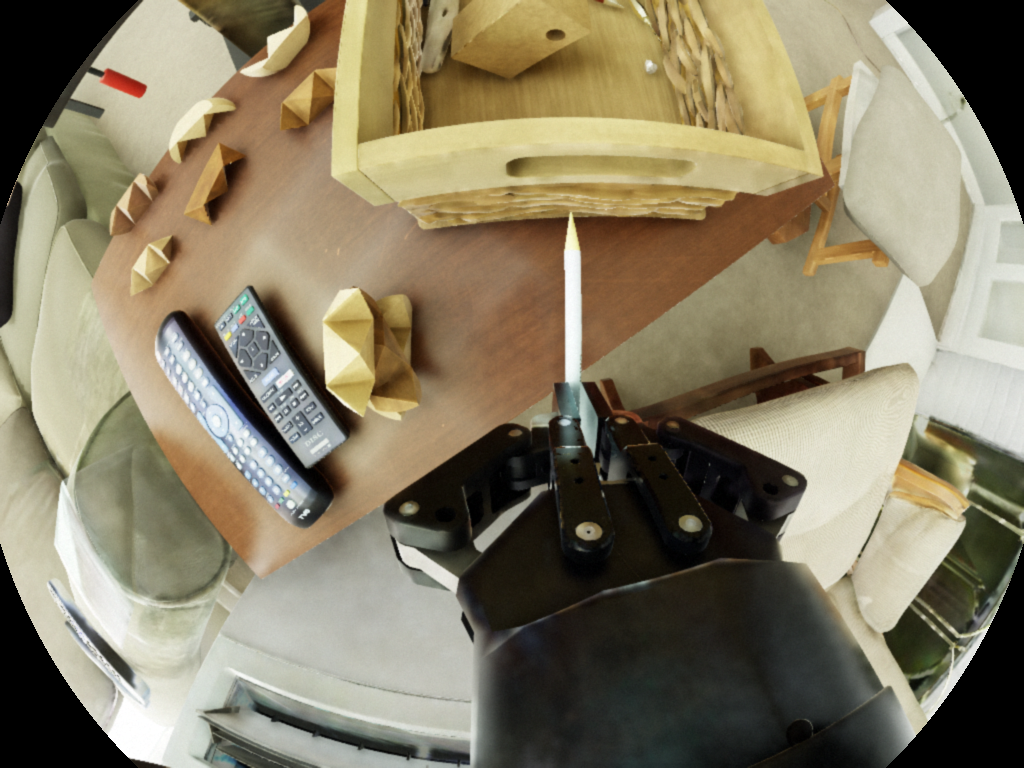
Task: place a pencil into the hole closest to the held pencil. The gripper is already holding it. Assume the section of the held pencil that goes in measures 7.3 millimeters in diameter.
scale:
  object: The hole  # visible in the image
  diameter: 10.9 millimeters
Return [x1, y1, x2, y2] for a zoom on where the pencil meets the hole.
[480, 10, 850, 380]
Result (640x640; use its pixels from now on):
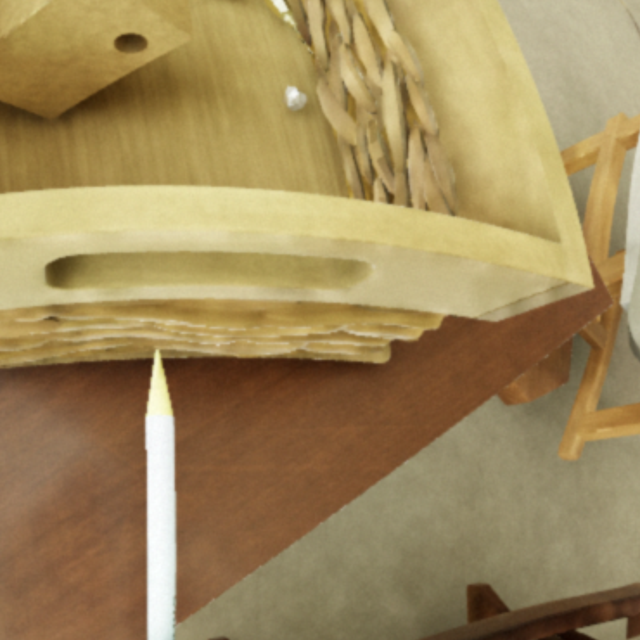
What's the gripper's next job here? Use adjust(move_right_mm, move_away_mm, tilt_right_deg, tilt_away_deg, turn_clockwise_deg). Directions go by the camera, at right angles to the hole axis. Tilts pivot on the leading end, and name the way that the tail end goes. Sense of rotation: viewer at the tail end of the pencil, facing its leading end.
adjust(-1.8, -0.4, 0, 0, 0)
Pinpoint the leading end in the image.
[157, 349]
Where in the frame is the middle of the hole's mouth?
[130, 43]
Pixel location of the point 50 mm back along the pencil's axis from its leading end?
[161, 530]
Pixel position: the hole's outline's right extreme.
[148, 42]
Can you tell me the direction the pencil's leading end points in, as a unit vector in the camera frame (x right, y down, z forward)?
[-0.02, -0.98, -0.20]
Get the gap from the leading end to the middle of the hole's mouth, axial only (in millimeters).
110.7 mm
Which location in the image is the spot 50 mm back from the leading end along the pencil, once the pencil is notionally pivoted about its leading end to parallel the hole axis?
[161, 530]
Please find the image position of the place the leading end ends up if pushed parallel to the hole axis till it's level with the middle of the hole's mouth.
[136, 43]
